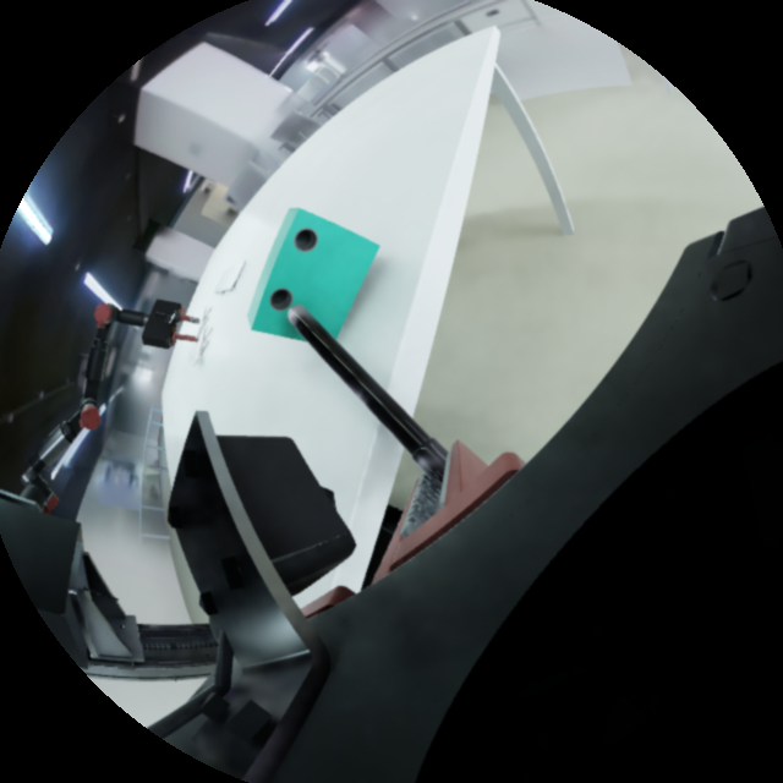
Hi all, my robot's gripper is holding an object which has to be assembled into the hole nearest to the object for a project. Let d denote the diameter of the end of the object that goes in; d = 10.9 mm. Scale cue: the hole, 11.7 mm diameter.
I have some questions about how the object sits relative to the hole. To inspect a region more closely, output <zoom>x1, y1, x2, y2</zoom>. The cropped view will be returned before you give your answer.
<zoom>210, 230, 340, 360</zoom>
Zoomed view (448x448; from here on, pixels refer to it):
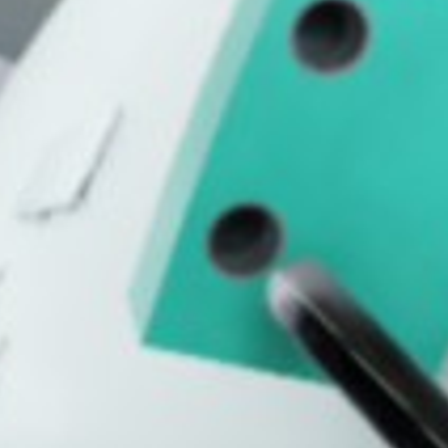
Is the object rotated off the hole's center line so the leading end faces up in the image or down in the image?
Up
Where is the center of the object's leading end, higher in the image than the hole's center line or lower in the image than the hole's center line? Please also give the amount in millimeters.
Lower, 4.9 mm
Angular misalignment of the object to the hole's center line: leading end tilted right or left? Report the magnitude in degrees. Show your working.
Leading end at (289, 281)
30 mm back along its center line: (397, 398)
If it were straight, that would be at (345, 356)
The difference has a component of 50.3 px right
At about 7.2 px/mm, that's 50.3 / 7.2 = 7.0 mm
Its back end leans asin(7.0 / 30) = 13° that way, so its leading end points left
So: Left, 13°
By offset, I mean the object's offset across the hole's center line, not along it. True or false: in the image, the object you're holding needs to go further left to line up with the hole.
True
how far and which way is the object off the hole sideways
4.2 mm right
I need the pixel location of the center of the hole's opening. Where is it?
(245, 240)
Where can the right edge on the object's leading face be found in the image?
(319, 268)
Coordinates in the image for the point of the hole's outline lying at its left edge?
(210, 250)
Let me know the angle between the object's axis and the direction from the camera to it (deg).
48°
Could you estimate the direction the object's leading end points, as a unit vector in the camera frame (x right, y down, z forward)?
[-0.67, -0.68, 0.29]
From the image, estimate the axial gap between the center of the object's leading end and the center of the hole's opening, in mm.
10.6 mm
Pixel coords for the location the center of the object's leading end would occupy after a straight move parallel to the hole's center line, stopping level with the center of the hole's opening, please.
(274, 261)
